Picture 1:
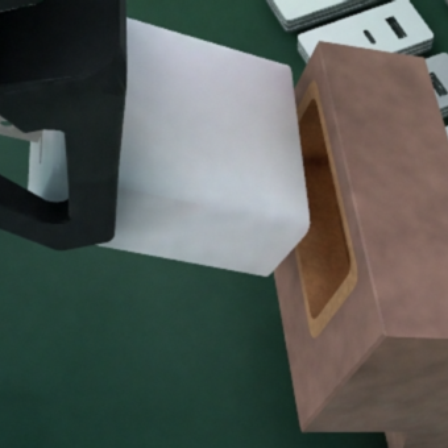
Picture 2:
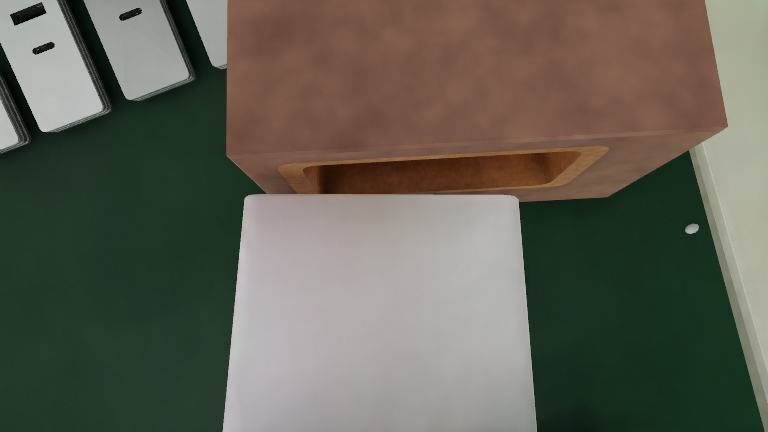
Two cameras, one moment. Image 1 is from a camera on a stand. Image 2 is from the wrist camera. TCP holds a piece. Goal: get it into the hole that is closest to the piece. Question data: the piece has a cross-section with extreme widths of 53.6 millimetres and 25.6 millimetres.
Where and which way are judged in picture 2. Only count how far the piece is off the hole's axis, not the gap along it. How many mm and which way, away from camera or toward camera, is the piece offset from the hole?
1.0 mm away from the camera.

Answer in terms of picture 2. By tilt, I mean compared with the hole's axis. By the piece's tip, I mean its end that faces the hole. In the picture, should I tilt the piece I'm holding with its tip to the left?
Yes

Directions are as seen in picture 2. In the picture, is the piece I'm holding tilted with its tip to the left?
No

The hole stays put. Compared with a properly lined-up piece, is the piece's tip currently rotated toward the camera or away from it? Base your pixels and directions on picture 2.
The tip is rotated 7° away from the camera.

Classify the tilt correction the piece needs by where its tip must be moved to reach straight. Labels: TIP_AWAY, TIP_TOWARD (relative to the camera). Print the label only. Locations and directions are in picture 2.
TIP_TOWARD

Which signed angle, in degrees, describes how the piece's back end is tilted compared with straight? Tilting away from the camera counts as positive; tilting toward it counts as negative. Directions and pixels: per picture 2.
-7°

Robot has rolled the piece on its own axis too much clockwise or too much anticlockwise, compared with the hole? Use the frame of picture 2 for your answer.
clockwise

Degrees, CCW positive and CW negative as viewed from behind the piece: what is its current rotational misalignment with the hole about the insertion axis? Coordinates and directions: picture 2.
-2°

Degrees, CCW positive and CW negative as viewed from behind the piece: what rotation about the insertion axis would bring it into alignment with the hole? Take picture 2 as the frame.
2°

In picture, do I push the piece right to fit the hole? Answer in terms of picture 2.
Yes
